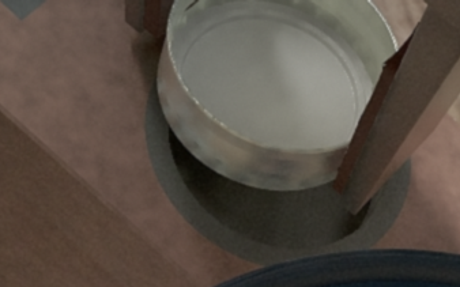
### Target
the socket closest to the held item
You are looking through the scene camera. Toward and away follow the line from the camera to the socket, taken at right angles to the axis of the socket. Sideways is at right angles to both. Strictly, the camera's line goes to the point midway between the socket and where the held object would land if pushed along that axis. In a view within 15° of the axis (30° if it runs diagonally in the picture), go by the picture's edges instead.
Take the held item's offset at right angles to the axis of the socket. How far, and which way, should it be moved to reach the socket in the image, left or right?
6.3 mm right
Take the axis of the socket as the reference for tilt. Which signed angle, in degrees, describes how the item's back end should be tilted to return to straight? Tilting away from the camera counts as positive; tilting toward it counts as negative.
-3°
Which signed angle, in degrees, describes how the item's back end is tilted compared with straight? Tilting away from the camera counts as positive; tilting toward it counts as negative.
+3°
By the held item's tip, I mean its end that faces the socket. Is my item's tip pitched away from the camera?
No.
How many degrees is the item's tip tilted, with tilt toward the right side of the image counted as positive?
6°
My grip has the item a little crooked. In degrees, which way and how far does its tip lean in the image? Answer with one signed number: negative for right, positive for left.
-6°
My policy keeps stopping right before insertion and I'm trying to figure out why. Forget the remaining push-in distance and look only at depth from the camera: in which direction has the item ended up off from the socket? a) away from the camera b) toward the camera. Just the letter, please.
a
